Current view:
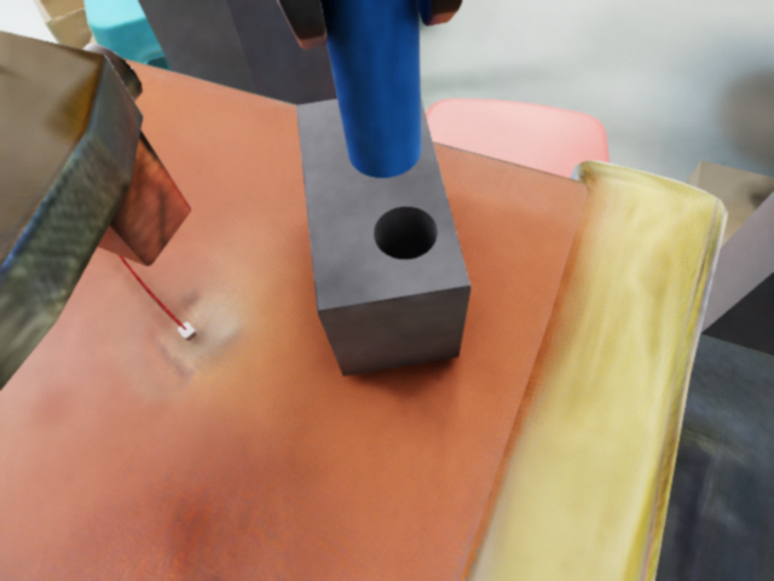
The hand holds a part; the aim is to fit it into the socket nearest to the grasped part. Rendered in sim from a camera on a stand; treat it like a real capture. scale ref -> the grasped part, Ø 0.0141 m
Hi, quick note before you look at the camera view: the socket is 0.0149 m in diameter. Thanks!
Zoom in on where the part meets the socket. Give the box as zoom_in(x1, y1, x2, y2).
zoom_in(220, 0, 650, 430)
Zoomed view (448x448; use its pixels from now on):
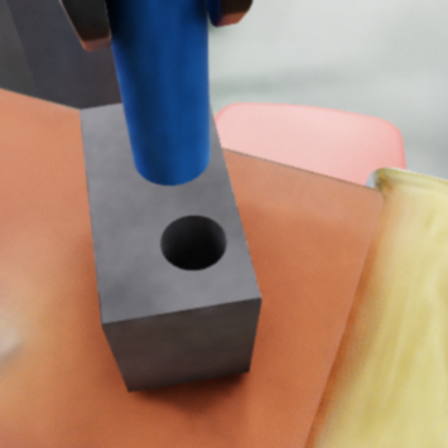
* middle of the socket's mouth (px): [193, 242]
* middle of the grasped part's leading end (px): [172, 159]
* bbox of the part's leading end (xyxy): [134, 131, 210, 188]
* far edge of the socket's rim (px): [191, 215]
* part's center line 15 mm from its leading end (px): [165, 93]
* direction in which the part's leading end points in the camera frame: [0.07, 0.48, 0.88]
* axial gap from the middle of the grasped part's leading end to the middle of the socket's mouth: 26 mm
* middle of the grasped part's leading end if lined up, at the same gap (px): [189, 162]
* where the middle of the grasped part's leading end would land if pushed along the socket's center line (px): [179, 238]

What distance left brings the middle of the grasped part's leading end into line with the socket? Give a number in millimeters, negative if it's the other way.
-3

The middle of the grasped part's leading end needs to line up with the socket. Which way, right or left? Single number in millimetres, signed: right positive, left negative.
3

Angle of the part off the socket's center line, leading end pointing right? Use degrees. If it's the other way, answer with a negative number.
1

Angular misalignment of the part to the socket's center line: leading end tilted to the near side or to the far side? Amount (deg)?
near side, 1°

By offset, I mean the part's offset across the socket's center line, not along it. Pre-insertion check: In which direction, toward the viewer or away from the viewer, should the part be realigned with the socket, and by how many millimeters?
Toward the viewer, 1 mm

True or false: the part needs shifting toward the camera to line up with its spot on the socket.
True
